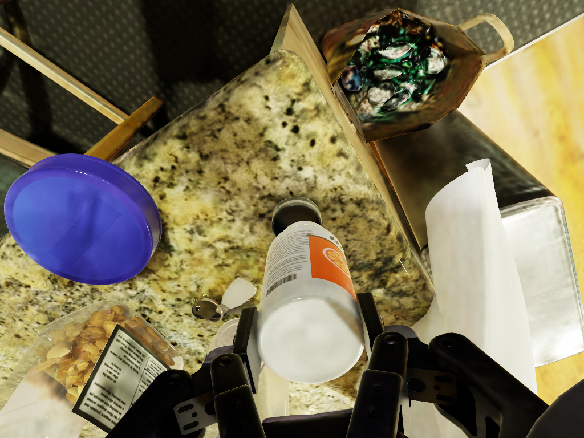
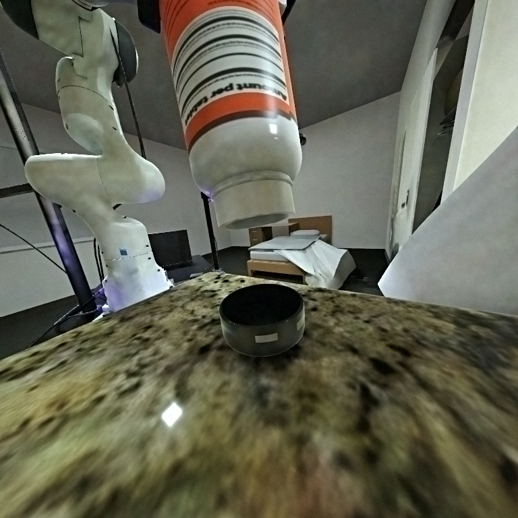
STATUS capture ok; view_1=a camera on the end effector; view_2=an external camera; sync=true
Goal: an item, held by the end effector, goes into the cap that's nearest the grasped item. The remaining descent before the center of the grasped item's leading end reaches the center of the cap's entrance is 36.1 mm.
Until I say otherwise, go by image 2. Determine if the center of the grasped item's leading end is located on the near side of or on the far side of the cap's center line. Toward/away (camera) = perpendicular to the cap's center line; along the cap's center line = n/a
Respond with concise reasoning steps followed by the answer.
Image 2: leading end at (256, 222), cap at (260, 300)
Image 1: leading end at (304, 245), cap at (296, 226)
Let g be the gap along the axis, d the offset away from image 2's camera, and s the offset to the right in image 2
s ≈ 2.0 mm
In image 2 it looks 36.5 mm out along the axis: 0.88 g + 0.48 d - 0.01 s = 36.5
In image 1 it looks 13.2 mm out along the axis: 0.56 g - 0.76 d + 0.33 s = 13.2
Solving: g = 36.0 mm, d = 10.0 mm
So: far side
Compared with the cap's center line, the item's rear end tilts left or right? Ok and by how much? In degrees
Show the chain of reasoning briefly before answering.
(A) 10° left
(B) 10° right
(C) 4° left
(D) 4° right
Leading end at (256, 222)
50 mm back along its center line: (237, 115)
If it were straight, that would be at (244, 96)
The difference has a component of 8.6 px left
At about 2.3 px/mm, that's 8.6 / 2.3 = 3.7 mm
Its rear end leans asin(3.7 / 50) = 4° that way, so its leading end points right
So: C
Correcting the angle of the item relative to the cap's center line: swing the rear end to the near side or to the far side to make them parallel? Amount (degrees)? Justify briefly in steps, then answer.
If it were straight, the item would be seen about 88° from end-on
It's seen about 99° from end-on
Its rear end leans 99 - 88 = 11° to the far side, so its leading end points to the near side
So: near side, 11°
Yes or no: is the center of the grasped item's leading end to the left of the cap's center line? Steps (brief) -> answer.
Leading end at (256, 222), cap at (260, 300)
Gap along the axis ≈ 36.1 mm
Pushed straight in, it lands at (263, 290)
Its miss has a component of 4.0 px right
Scale that way ≈ 1.96 px/mm
Offset = 4.0 / 1.96 = 2.0 mm
So: no
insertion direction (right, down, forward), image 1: [0.02, -0.55, 0.84]
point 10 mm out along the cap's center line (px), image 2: (258, 281)
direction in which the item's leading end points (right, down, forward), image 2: [0.18, 0.98, 0.06]
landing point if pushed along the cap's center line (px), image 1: (304, 217)
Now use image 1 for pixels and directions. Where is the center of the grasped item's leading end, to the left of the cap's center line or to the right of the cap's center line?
right
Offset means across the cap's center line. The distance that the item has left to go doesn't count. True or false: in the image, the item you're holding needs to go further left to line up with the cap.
True
